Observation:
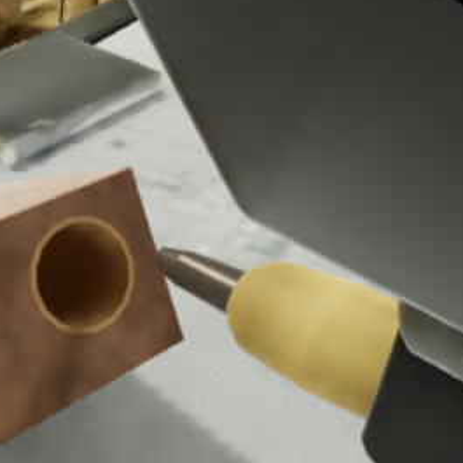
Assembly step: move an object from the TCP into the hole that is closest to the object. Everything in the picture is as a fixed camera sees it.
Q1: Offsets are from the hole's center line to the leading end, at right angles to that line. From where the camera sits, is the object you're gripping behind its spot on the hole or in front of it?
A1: Behind
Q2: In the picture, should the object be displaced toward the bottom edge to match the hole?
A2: Yes
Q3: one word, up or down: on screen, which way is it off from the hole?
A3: up
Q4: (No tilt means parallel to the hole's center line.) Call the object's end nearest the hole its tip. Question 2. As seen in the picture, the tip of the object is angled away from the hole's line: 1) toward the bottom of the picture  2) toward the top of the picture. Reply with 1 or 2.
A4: 2
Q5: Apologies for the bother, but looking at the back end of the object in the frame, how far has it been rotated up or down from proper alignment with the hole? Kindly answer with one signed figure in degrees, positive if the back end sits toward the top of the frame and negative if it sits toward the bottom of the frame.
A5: -17°
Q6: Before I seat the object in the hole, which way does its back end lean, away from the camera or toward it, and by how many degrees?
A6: Away from the camera, by 18 degrees.
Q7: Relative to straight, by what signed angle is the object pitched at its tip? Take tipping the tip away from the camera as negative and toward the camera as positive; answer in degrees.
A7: +18°
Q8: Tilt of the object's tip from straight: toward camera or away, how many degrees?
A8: Toward, 18°
